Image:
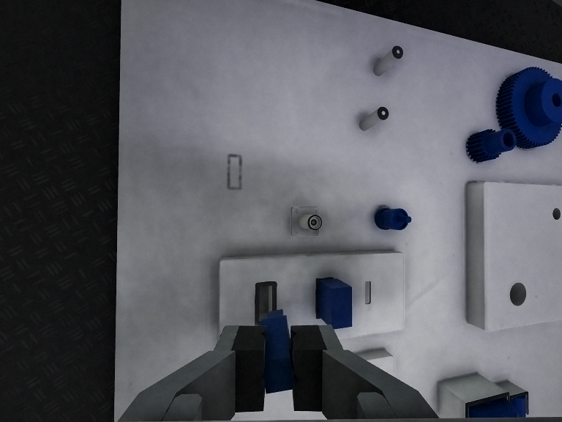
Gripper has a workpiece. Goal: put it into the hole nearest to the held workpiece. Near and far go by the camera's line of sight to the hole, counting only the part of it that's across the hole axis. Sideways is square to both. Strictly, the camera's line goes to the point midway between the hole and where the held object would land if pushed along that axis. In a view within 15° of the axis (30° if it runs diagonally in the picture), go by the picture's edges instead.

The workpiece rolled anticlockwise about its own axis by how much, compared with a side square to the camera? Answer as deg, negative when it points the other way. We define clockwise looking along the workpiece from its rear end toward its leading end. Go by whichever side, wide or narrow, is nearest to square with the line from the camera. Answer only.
+10
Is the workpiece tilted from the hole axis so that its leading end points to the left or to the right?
Right
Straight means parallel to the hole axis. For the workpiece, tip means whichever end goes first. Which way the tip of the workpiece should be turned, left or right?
It should be turned to the left.
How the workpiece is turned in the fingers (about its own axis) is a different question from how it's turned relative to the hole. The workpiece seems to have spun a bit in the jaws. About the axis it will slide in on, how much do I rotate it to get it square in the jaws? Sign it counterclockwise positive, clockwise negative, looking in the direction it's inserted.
-10°
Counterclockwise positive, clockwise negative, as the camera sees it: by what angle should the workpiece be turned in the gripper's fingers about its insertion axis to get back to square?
-10°
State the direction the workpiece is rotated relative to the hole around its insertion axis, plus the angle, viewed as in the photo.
counterclockwise, 10°
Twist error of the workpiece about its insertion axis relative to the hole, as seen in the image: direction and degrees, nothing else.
counterclockwise 10°
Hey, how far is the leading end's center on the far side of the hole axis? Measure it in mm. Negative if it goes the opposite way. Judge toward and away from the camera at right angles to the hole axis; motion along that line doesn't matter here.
-0.3
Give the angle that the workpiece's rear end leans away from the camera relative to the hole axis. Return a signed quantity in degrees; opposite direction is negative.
-7
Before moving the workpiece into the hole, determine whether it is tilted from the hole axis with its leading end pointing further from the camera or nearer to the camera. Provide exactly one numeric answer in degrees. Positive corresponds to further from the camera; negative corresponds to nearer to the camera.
+7
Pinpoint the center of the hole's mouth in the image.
(266, 303)
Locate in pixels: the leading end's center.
(278, 332)
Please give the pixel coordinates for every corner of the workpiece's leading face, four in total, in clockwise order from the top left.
(267, 311), (282, 309), (290, 353), (274, 355)
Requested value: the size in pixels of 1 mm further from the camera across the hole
1.8
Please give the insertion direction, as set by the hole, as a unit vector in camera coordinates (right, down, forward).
[-0.25, 0.01, 0.97]
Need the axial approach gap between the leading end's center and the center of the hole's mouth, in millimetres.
31.2 mm
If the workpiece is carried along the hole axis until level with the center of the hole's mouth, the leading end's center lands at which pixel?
(265, 303)
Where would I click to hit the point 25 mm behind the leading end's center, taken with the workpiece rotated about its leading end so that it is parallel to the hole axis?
(298, 372)
